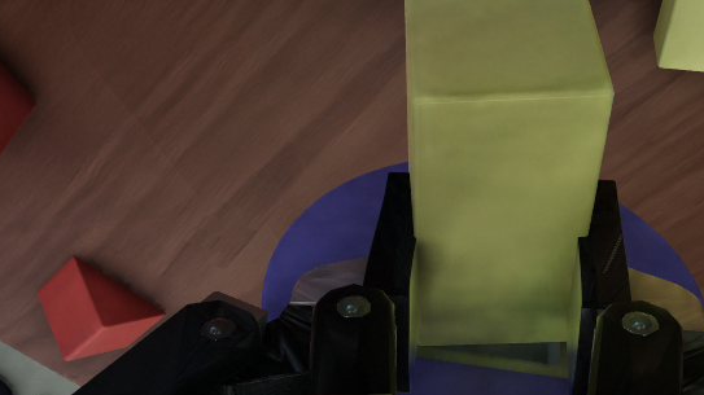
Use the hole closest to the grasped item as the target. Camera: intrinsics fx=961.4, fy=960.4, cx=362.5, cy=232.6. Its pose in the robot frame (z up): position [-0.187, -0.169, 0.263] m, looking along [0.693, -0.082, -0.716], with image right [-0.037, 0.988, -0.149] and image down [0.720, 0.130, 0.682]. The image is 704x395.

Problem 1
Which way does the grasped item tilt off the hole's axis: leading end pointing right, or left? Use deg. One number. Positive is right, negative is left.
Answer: 4
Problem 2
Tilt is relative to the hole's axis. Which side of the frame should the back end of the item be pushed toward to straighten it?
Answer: Right
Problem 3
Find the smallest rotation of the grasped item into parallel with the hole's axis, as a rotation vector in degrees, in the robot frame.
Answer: [0, -5, -4]
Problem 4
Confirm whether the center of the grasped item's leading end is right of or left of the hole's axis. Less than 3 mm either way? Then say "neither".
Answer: neither
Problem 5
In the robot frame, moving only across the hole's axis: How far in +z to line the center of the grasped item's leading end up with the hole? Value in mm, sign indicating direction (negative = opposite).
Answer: 0.0
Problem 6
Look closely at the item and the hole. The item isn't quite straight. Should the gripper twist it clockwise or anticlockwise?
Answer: clockwise
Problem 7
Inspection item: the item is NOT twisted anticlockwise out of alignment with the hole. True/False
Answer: False
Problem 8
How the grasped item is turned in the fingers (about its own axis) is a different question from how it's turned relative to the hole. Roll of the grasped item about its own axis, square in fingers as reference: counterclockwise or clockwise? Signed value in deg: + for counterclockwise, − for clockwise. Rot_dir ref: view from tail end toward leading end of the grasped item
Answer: 8
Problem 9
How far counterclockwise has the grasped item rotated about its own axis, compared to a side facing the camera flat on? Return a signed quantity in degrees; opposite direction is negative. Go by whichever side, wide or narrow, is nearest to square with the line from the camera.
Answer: 8
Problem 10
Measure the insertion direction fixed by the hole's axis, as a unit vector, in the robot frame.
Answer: [1.00, 0.00, 0.00]
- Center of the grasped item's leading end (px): (485, 284)
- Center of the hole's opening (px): (485, 296)
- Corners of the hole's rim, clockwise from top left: (419, 235), (559, 252), (559, 365), (403, 344)
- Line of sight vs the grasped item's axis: 38°
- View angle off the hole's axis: 43°
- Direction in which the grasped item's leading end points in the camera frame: [0.05, 0.66, 0.75]
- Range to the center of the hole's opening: 19.1 cm
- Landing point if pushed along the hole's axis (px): (483, 296)
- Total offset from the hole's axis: 0.4 mm
